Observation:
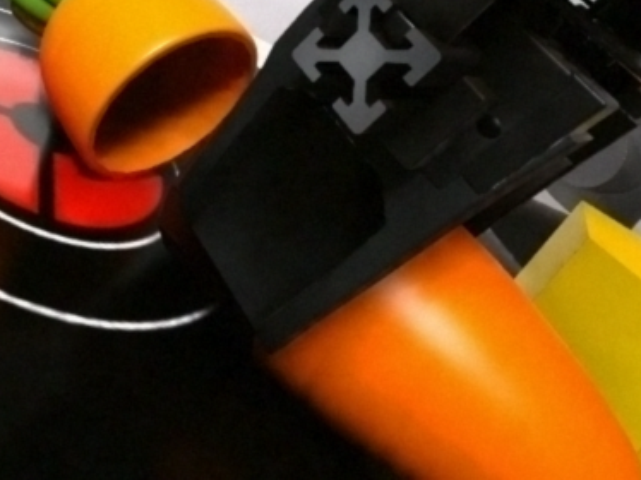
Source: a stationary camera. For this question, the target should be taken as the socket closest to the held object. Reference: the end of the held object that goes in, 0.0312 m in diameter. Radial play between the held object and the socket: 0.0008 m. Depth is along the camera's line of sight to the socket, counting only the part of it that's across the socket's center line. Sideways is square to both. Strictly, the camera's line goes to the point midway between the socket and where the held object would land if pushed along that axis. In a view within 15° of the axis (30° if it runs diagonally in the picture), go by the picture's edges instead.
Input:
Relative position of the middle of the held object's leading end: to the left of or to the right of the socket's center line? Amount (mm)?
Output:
right, 0.2 mm
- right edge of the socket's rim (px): (249, 50)
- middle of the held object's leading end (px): (226, 172)
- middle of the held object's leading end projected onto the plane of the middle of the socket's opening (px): (183, 115)
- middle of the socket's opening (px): (175, 106)
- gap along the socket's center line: 13.9 mm

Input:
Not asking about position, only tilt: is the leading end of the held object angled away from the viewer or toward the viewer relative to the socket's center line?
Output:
away

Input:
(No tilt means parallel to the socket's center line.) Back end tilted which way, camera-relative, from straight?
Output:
Toward the camera.
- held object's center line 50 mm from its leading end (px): (492, 408)

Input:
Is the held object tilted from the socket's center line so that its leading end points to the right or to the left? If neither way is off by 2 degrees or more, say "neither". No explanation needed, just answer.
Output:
left

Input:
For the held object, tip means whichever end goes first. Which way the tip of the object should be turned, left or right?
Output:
It should be turned to the right.
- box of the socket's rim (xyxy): [94, 36, 250, 171]

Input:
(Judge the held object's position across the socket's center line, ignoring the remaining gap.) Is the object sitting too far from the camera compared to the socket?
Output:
Yes
